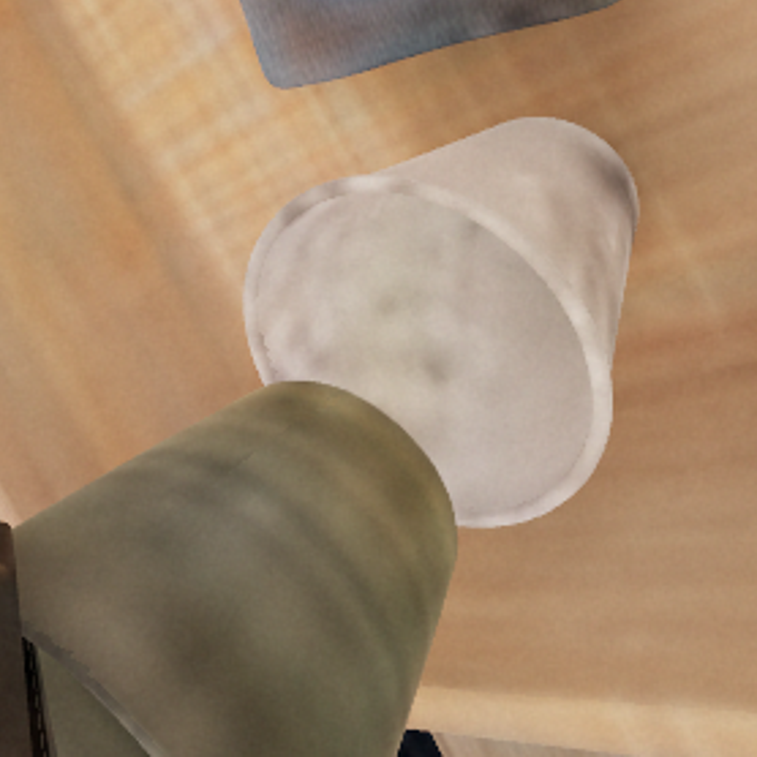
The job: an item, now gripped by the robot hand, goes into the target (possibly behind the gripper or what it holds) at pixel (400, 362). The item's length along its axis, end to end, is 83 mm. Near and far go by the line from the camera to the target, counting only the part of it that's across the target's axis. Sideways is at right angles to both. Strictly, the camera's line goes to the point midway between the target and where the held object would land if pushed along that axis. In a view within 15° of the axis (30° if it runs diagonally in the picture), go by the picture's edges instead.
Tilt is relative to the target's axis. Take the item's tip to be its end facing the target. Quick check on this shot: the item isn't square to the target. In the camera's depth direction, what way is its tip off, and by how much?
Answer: Away from the camera, 3°

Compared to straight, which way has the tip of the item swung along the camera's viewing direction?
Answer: Away from the camera

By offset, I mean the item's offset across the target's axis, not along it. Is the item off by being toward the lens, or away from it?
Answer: Away from the lens, 14 mm.

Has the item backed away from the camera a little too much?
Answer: Yes

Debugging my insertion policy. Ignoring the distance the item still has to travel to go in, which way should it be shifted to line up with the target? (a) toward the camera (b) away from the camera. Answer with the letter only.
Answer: a
